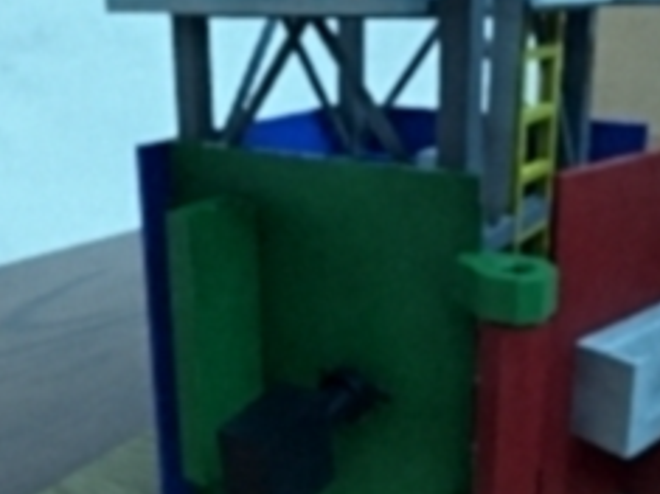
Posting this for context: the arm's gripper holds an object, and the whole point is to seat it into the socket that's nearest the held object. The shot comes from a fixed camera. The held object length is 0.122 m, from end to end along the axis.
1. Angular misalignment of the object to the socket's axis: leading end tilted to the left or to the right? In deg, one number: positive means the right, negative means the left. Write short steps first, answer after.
Leading end at [492, 227]
30 mm back along its center line: [501, 88]
If it were straight, that would be at [498, 88]
The difference has a component of 3.5 px to the right
At about 4.92 px/mm, that's 3.5 / 4.92 = 0.7 mm
Its rear end leans asin(0.7 / 30) = 1° that way, so its leading end points to the left
Answer: -1
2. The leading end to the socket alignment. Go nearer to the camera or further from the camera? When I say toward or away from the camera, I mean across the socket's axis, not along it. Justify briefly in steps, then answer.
Leading end at [492, 227], socket at [514, 266]
Gap along the axis ≈ 7.8 mm
Pushed straight in, it lands at [491, 261]
Its miss has a component of 4.3 px further from the camera
Scale that way ≈ 1.44 px/mm
Offset = 4.3 / 1.44 = 3.0 mm
Answer: nearer
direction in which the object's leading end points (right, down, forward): [-0.01, 0.96, 0.27]
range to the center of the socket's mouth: 18.3 cm
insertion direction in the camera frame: [0.01, 0.97, 0.26]
